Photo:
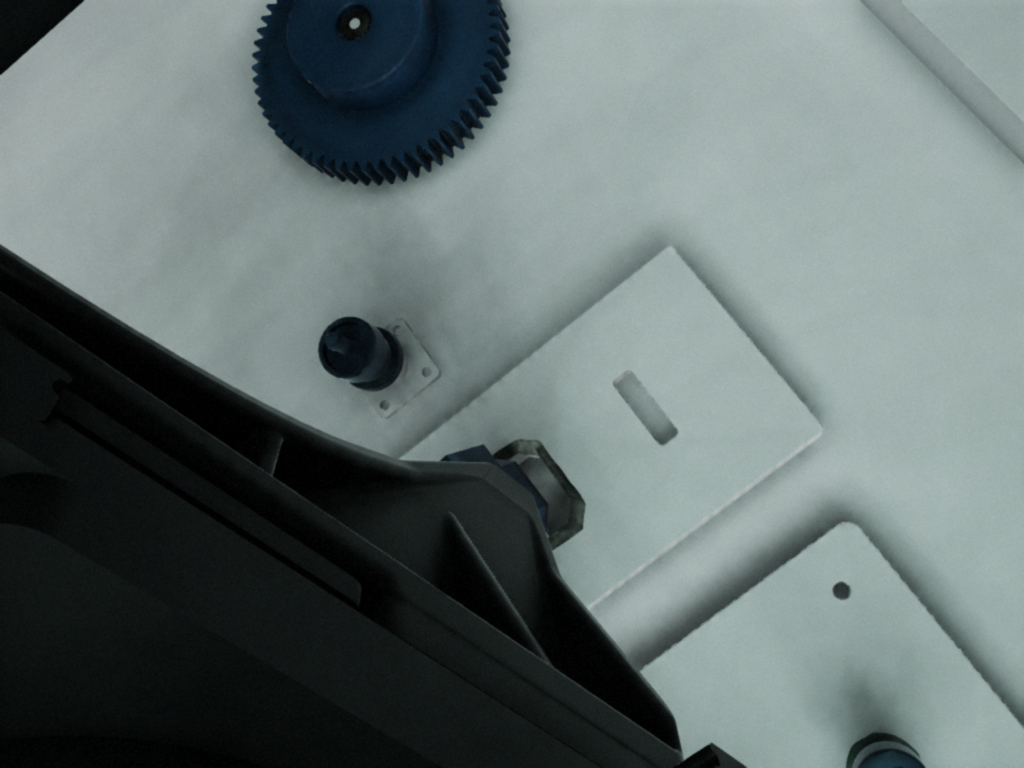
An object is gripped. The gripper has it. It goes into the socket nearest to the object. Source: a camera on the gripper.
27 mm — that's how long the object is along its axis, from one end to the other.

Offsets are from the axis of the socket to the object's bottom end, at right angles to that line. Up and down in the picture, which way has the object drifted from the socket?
Down
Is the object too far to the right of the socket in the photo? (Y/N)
N
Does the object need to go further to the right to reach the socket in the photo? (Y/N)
Y
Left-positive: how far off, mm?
3 mm
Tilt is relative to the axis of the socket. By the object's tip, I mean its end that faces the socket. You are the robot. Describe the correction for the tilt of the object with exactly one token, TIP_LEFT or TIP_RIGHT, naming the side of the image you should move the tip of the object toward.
TIP_LEFT
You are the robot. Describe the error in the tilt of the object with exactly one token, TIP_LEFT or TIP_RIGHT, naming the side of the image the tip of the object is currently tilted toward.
TIP_RIGHT
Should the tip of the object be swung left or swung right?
It should be swung left.
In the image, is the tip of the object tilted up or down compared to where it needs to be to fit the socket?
up
